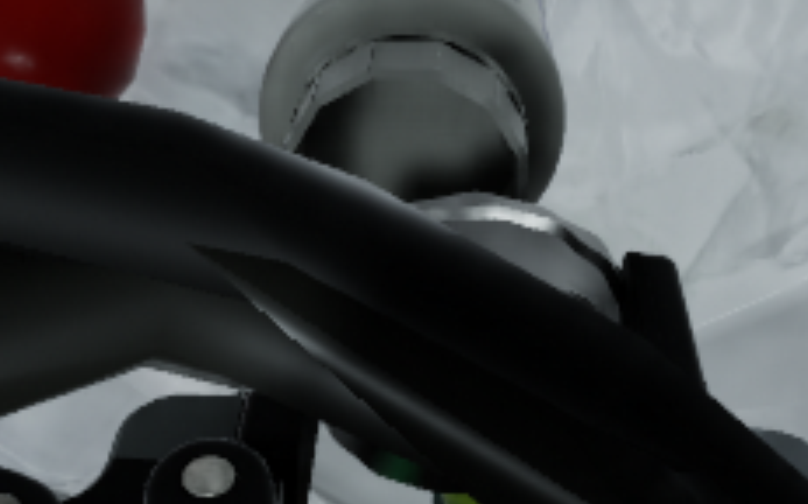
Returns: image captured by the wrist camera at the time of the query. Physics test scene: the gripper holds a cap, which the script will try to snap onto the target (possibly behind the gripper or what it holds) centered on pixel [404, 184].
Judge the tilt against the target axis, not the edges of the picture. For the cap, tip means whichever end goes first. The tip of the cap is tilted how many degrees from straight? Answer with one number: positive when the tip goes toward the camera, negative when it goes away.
+16°
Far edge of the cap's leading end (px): [466, 410]
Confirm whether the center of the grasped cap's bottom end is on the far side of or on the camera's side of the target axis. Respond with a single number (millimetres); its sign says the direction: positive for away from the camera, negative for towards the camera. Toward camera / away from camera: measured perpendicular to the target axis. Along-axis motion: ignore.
12
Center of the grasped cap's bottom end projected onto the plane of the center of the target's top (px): [473, 268]
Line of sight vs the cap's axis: 46°
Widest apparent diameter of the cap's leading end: 308 px
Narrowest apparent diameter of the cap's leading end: 217 px
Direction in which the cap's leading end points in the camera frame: [0.06, -0.60, 0.80]
